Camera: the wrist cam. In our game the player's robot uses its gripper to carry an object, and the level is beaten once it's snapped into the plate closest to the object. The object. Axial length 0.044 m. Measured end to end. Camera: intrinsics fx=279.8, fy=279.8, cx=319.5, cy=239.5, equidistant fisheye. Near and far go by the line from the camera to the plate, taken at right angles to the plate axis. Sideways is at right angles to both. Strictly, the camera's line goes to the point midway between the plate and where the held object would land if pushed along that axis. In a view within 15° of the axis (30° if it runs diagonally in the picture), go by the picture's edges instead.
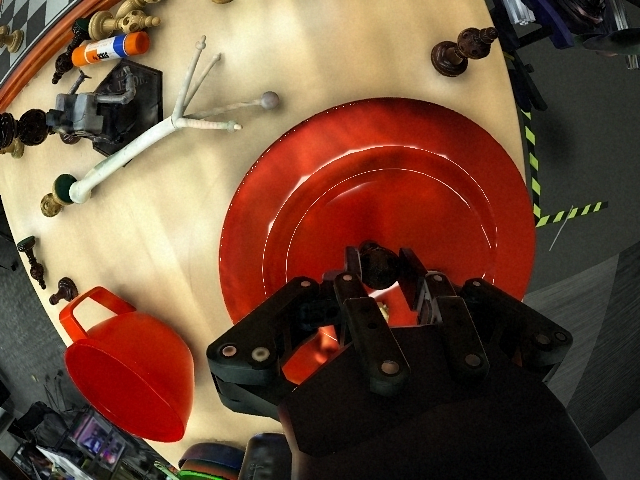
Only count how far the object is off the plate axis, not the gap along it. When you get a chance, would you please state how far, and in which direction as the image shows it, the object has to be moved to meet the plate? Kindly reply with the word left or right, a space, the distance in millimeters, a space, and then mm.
right 8.3 mm
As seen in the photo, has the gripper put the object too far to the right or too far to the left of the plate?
It has put it too far to the left.
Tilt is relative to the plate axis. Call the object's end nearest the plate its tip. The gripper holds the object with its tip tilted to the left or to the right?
The tip is tilted to the left.
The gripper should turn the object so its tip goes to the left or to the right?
So the tip goes to the right.
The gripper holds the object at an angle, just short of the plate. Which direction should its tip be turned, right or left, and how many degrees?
Right, 3.1 degrees
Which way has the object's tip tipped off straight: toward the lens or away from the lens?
Away from the lens, by 2.2°.
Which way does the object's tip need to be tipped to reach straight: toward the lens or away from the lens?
Toward the lens, by 2.2°.
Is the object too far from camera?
No
